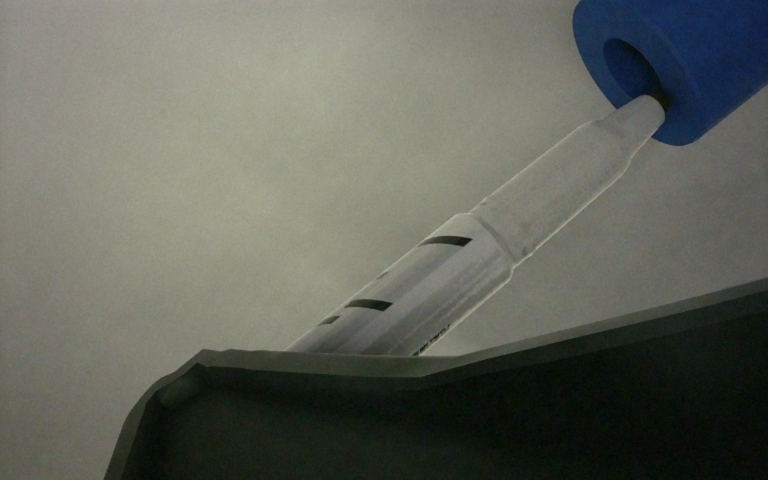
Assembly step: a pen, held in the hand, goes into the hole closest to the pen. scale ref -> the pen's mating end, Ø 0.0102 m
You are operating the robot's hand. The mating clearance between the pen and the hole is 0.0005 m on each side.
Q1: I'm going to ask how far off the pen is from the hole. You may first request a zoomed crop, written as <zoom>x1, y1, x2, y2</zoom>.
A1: <zoom>348, 0, 768, 420</zoom>
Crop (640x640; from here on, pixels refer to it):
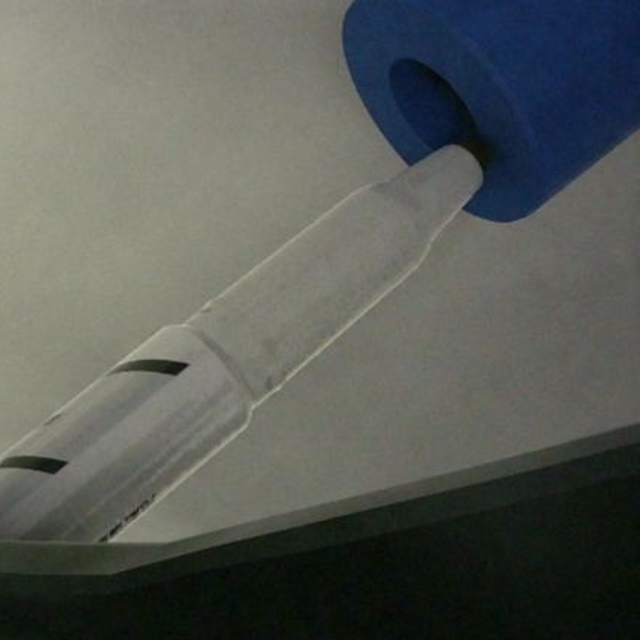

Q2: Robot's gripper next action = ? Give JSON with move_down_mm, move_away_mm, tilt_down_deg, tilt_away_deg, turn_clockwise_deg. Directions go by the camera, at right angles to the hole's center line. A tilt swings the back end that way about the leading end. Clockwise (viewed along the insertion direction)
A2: {"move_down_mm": -5.1, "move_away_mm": 3.1, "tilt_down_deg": -1, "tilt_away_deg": 8, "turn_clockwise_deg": 0}
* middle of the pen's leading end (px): [483, 149]
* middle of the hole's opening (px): [433, 112]
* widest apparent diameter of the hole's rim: 130 px
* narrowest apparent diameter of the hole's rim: 57 px
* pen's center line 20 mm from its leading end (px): [313, 288]
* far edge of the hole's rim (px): [413, 130]
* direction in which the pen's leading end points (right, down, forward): [0.76, -0.60, 0.23]

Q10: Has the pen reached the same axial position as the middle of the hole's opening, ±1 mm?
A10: yes
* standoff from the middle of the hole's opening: 0.1 mm
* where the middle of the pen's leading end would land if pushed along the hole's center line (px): [484, 148]
